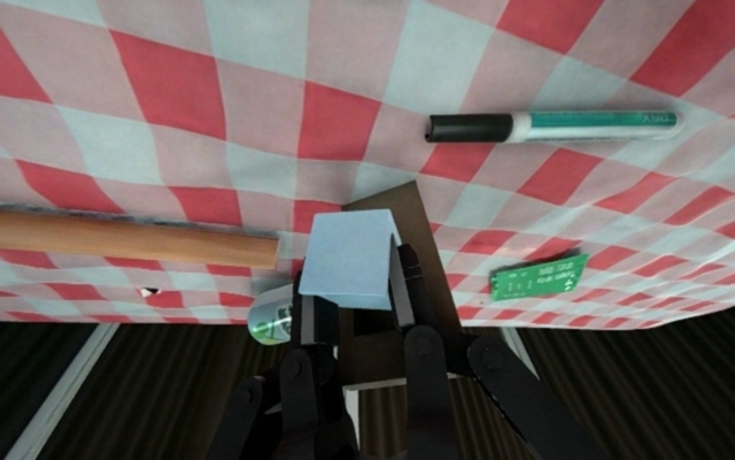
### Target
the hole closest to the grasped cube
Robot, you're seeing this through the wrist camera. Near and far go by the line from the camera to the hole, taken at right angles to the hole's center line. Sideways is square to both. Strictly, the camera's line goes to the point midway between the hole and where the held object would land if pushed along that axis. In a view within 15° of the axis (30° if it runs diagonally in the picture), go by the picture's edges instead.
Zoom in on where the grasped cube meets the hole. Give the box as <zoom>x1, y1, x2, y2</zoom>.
<zoom>290, 200, 460, 370</zoom>
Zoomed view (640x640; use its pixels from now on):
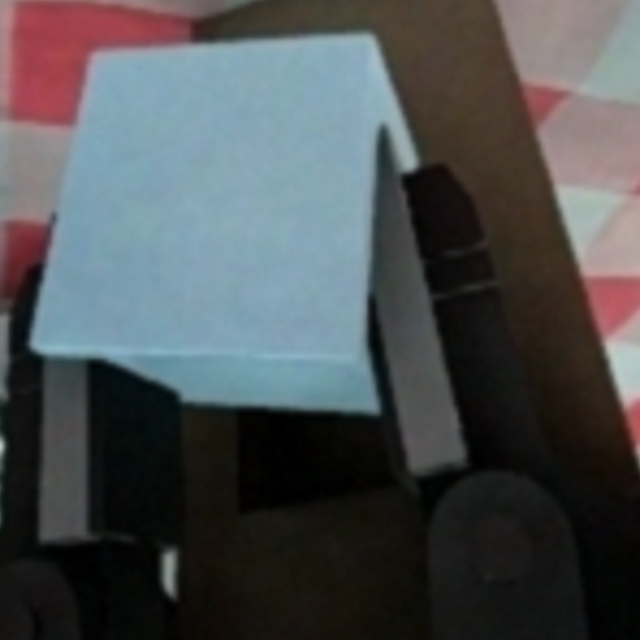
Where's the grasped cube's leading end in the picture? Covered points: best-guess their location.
(292, 276)
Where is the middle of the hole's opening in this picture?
(362, 342)
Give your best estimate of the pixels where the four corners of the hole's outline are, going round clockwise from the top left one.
(234, 255), (470, 189), (534, 459), (238, 516)
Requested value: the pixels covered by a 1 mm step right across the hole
7.2
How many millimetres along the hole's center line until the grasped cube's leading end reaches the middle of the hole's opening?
8.5 mm
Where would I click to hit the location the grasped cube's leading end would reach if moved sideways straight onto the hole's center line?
(341, 316)
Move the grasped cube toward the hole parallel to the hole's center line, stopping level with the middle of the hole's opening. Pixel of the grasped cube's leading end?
(314, 303)
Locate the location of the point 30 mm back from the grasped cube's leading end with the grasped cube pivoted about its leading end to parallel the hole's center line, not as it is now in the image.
(194, 158)
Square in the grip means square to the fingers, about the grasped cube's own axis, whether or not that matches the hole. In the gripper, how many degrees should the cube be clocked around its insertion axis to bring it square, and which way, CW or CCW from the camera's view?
13.8° CCW
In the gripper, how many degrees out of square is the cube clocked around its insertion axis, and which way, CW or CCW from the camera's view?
13.8° CW
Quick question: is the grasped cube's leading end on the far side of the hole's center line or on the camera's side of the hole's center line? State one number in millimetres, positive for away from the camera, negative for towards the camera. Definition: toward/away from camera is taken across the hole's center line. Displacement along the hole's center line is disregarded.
10.2
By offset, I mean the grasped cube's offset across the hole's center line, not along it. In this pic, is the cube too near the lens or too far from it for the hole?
Too far
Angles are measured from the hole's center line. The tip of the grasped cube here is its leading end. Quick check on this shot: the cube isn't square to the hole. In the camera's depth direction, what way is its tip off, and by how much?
Away from the camera, 14.0°
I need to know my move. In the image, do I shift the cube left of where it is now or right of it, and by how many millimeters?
Right of it, 1.9 mm
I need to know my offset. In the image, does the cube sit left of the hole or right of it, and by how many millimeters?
Left of it, 1.9 mm
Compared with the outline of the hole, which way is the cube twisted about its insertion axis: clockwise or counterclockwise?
It's twisted clockwise.
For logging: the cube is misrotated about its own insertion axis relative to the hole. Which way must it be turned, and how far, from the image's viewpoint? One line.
counterclockwise 12.6 degrees
